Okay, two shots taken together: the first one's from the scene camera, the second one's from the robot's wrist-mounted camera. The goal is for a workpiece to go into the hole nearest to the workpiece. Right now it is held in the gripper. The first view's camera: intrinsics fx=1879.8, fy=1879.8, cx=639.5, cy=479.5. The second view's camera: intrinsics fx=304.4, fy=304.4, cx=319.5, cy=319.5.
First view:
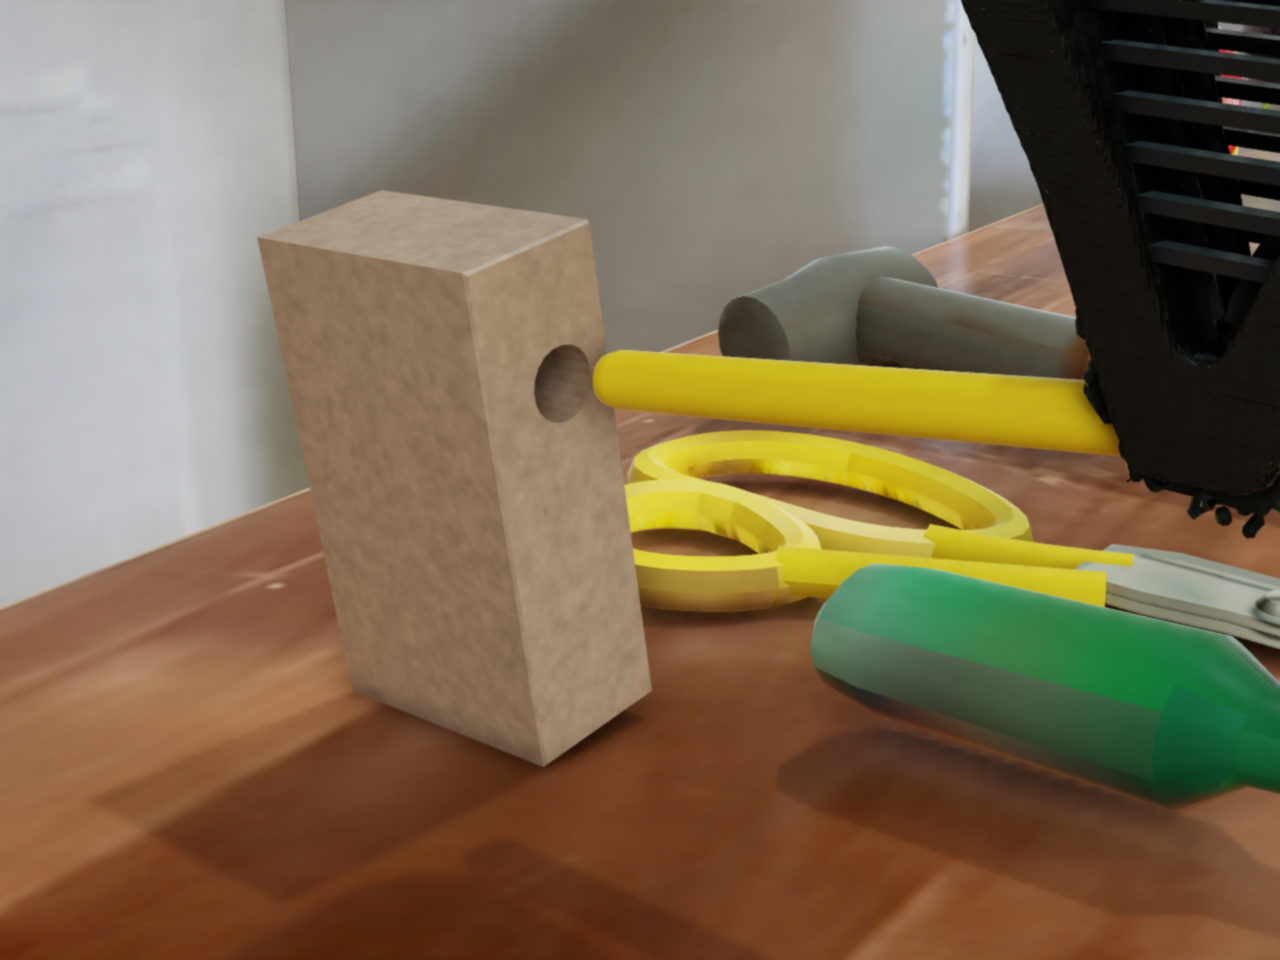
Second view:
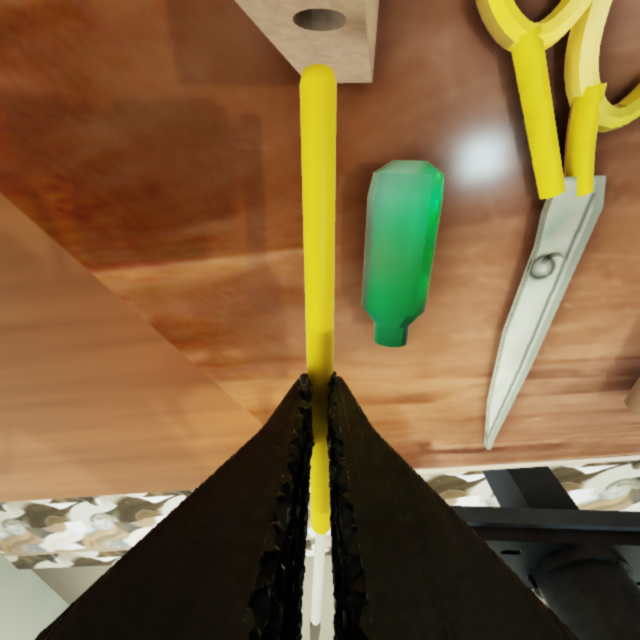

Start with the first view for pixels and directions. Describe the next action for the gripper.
Swing the workpiece's tail end 5 deg toward the bottom of the picture, pivoting on its leading end. Shift the workpiece 2 mm toward the bottom of the picture. Then push it straight in.
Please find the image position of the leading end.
(604, 378)
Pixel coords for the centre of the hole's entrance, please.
(563, 383)
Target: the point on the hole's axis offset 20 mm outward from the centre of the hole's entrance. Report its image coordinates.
(674, 408)
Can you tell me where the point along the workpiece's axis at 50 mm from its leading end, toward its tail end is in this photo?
(924, 405)
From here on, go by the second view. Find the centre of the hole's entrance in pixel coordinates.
(320, 20)
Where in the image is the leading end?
(318, 67)
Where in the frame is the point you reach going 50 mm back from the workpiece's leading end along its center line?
(317, 294)
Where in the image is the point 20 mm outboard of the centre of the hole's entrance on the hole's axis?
(318, 134)
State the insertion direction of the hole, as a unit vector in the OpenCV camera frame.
[0.02, -0.89, -0.46]
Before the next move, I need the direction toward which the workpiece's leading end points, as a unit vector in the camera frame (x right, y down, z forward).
[0.01, -0.93, -0.37]
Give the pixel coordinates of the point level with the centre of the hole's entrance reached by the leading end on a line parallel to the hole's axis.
(318, 16)
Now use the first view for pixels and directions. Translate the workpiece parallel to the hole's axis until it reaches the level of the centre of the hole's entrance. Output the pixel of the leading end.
(561, 369)
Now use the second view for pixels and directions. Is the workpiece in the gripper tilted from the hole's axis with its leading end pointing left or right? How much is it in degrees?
left, 1 deg
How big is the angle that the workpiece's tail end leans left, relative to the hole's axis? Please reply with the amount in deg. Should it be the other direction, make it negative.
-1
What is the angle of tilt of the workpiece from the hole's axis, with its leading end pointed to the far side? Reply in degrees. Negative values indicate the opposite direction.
5
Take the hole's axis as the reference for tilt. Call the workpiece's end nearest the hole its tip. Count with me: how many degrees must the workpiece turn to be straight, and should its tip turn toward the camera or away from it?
5 degrees, toward the camera.
